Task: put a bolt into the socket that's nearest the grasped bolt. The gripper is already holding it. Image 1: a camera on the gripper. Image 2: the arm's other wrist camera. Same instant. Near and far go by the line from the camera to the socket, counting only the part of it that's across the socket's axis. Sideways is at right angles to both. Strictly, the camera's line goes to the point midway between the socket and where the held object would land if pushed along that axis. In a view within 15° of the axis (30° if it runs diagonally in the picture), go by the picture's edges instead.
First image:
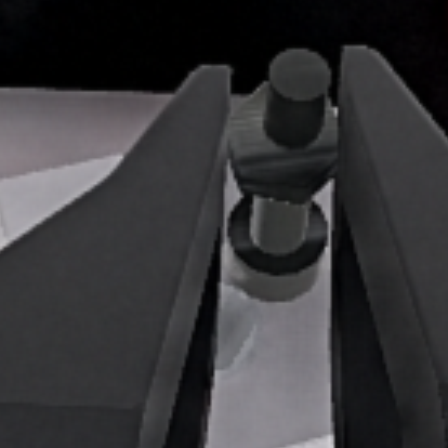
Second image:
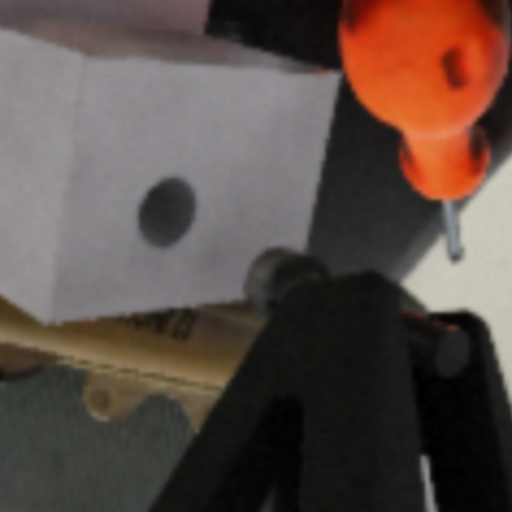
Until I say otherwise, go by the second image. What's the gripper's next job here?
Swing the bolt's rear end 3° toward the bottom of the picture and 11° away from the viewer, pivoting on its leading end. Shift the bolt 2.4 mm toward the top of the picture and 1.8 mm toward the viewer. Then push it straight in.
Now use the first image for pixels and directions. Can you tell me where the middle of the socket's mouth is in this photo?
[207, 324]
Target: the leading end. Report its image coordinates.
[273, 260]
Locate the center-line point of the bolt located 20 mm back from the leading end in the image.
[288, 152]
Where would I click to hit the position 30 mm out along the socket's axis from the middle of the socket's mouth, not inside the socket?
[279, 194]
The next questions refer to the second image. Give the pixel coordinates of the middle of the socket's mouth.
[167, 212]
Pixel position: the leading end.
[272, 281]
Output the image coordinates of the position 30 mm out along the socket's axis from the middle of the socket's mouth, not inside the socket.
[322, 284]
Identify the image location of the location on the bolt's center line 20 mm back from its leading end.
[375, 322]
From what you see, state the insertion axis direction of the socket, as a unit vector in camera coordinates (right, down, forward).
[-0.72, -0.36, 0.60]
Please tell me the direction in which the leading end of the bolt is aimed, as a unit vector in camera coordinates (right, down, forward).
[-0.62, -0.26, 0.74]
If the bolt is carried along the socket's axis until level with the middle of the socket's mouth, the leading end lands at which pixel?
[168, 232]
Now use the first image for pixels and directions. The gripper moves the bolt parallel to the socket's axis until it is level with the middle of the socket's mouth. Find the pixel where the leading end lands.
[223, 347]
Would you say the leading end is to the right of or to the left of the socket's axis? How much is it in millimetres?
2.6 mm right
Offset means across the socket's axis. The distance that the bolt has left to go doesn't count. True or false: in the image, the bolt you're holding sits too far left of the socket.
False
